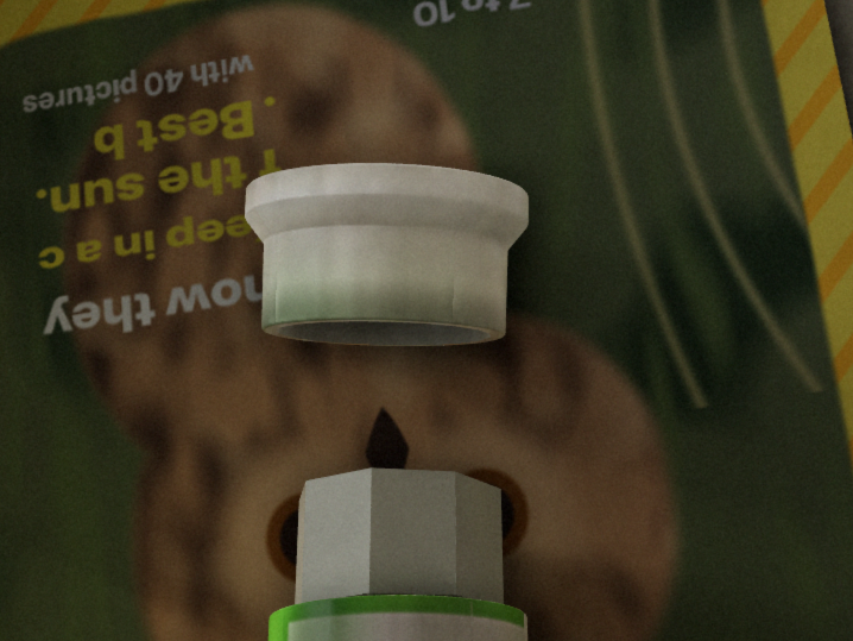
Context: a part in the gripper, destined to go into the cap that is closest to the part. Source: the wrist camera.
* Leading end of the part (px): (398, 494)
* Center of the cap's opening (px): (383, 333)
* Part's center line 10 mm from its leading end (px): (398, 582)
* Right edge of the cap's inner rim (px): (491, 336)
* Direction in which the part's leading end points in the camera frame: [-0.01, -0.90, 0.45]
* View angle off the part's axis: 75.7°
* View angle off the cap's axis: 83.9°
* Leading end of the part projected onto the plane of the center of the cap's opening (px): (402, 334)
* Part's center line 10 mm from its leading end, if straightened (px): (396, 583)

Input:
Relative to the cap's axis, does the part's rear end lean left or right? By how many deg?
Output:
1.0° right

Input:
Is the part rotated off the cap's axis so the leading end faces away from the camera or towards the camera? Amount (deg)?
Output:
14.6° away

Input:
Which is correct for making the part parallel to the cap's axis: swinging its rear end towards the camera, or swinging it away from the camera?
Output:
Away
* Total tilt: 14.6°
